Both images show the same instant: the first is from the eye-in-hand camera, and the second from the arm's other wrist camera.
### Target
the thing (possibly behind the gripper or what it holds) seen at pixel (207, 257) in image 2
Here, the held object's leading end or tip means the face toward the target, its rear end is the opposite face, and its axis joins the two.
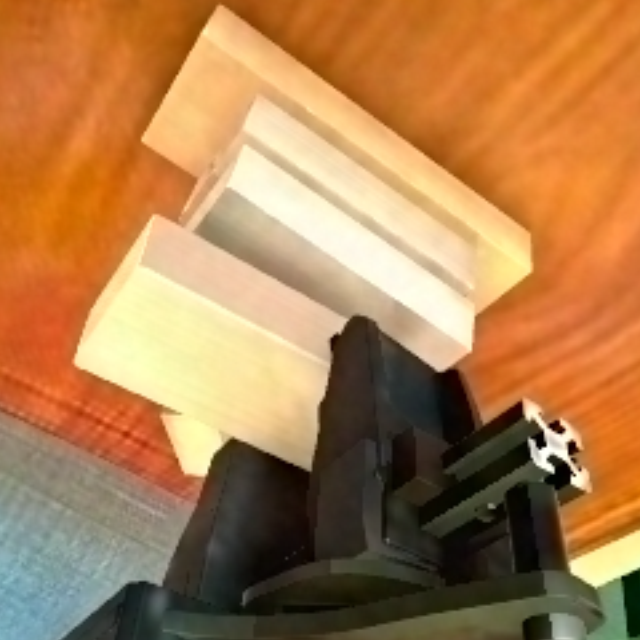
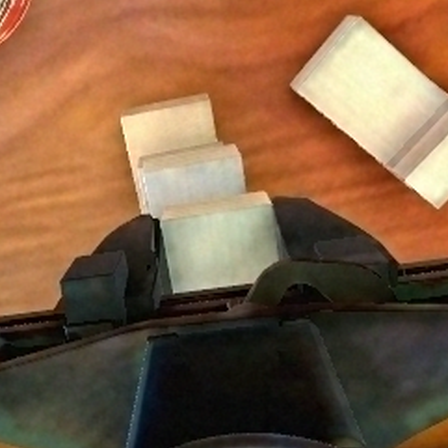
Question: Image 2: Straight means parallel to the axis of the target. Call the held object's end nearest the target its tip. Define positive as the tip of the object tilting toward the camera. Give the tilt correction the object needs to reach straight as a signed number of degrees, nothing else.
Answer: 6
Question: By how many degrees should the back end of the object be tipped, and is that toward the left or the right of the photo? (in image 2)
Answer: 3°, toward the right.
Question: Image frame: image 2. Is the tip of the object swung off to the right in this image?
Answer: Yes.
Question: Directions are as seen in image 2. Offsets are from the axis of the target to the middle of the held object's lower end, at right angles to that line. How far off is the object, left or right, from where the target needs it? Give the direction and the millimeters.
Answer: 4.2 mm right
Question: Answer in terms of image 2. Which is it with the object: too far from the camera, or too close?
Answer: Too far from the camera, 9.1 mm.
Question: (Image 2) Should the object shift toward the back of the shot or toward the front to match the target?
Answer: Toward the front
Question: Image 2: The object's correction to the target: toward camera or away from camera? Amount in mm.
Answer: Toward camera, 9.1 mm.
